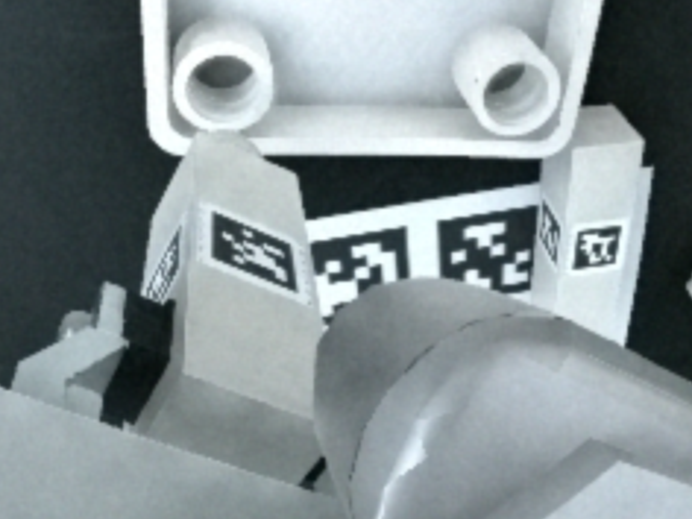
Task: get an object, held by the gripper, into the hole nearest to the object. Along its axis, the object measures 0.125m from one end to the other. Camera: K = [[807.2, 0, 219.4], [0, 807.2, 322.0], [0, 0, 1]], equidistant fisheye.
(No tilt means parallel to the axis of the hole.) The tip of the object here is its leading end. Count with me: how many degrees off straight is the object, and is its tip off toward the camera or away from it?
5 degrees, away from the camera.

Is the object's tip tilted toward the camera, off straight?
No.

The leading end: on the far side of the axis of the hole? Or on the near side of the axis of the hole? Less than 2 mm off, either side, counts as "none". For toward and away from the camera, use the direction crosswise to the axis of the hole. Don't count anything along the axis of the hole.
far side

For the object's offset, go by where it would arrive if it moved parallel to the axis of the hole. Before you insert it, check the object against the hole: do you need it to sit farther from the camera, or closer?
Closer

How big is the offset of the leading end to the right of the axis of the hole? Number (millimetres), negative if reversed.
-1.4

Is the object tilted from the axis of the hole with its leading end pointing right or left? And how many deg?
right, 1 degree

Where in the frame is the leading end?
[223, 157]

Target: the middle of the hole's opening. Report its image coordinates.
[223, 89]

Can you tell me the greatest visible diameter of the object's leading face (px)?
66 px

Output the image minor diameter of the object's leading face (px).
60 px

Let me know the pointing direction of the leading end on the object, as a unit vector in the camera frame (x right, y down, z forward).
[0.00, -0.59, 0.81]

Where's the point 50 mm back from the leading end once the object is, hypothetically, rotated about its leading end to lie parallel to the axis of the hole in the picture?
[228, 256]

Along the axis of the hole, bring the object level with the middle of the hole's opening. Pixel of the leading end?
[220, 121]
